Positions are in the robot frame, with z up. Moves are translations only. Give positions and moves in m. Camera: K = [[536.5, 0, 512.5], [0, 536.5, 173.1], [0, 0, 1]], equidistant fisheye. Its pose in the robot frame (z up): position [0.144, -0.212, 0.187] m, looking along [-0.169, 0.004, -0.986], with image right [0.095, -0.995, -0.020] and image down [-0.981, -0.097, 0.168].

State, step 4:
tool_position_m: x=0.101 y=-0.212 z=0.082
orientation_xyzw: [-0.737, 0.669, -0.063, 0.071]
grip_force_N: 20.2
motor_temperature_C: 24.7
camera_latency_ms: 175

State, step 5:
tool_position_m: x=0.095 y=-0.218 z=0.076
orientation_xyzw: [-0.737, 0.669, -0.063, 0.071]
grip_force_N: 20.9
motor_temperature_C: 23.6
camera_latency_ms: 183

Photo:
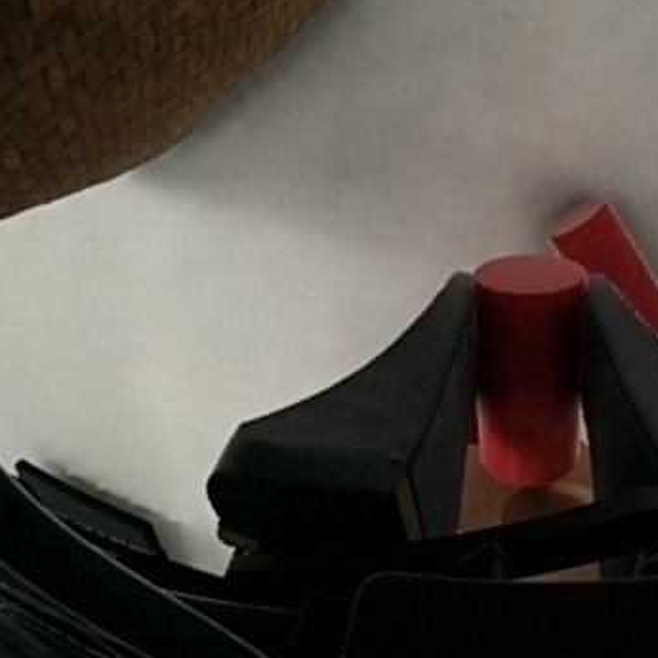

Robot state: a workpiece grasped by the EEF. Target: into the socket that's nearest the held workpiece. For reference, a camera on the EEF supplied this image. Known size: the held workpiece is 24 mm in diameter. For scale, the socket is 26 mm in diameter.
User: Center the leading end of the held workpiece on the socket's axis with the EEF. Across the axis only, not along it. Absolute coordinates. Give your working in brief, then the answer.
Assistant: Now at x=0.095 y=-0.218 z=0.076
Move by x=0.001 y=-0.006 z=0.010
x: 0.095 + 0.001 = 0.096
y: -0.218 - 0.006 = -0.224
z: 0.076 + 0.010 = 0.086
Answer: x=0.096 y=-0.224 z=0.086

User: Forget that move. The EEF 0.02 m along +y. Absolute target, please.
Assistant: x=0.095 y=-0.198 z=0.076

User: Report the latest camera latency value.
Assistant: 183 ms

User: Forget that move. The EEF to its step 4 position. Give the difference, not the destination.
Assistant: x=0.006 y=0.006 z=0.006
